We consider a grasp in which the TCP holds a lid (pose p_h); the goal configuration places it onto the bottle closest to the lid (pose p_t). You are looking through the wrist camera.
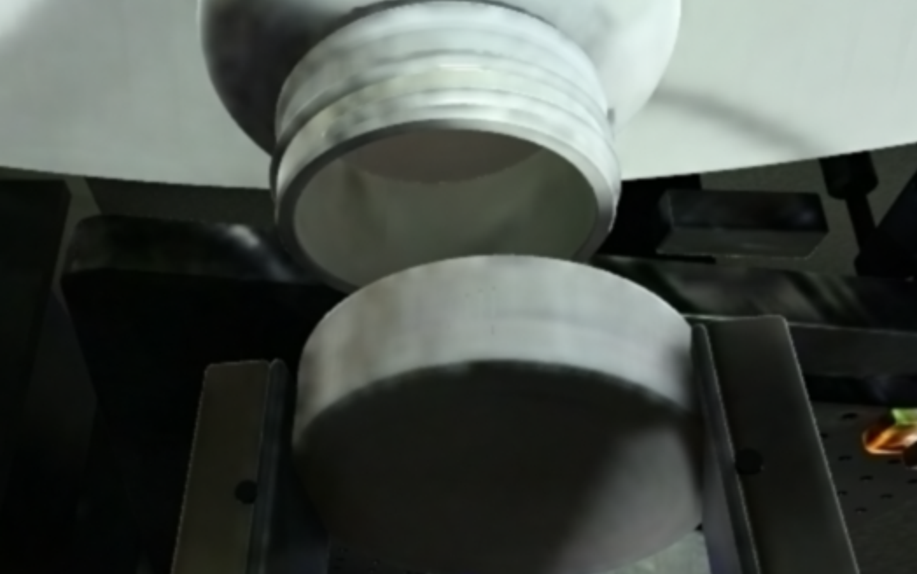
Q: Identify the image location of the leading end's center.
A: x=497, y=390
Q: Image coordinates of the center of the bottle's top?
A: x=443, y=227
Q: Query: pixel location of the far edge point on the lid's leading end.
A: x=499, y=492
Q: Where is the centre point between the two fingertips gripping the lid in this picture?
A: x=493, y=386
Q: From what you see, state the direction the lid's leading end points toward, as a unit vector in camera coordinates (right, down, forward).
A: [0.07, -0.72, 0.69]
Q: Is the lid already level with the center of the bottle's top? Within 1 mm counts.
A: No
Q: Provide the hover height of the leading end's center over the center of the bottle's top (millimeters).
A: 15.7
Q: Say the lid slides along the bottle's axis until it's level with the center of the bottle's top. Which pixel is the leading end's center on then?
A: x=487, y=257
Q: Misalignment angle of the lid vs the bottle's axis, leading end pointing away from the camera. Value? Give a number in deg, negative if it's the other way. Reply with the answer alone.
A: 10.8
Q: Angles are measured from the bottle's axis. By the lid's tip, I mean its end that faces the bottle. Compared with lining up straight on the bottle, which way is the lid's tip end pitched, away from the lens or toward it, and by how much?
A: Away from the lens, 10.8°
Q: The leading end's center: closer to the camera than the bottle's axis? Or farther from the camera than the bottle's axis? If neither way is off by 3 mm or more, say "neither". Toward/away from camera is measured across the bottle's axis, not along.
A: Farther
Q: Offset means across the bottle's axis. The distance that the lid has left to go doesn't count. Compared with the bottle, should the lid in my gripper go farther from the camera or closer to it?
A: It should go closer to the camera.
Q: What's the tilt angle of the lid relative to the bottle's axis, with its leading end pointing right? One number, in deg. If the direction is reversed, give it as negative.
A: 2.2
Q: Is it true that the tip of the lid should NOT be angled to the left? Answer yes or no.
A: no
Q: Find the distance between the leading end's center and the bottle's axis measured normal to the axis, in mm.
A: 7.8
